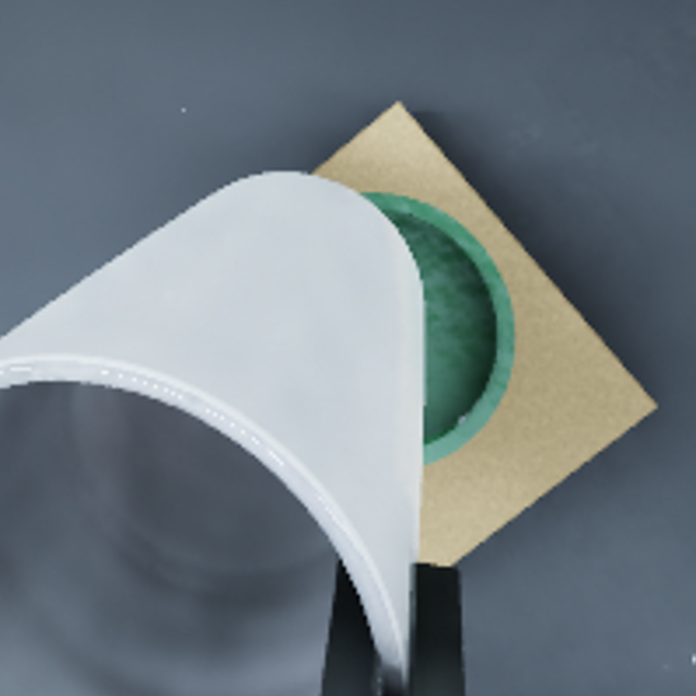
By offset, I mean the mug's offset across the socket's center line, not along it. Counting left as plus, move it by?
-15.1 mm
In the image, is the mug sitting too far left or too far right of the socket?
Left
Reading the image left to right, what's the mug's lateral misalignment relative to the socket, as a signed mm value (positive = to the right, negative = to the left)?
-15.1 mm
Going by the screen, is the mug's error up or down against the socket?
The error is up on the screen.
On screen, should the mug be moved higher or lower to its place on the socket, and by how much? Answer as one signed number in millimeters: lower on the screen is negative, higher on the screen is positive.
-10.7 mm
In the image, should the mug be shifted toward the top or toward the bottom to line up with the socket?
Toward the bottom
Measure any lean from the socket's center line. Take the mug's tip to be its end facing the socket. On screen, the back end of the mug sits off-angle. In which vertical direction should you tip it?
Up
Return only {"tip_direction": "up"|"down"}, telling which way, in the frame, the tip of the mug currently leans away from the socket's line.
{"tip_direction": "up"}
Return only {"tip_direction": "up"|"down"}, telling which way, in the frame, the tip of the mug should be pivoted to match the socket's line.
{"tip_direction": "down"}
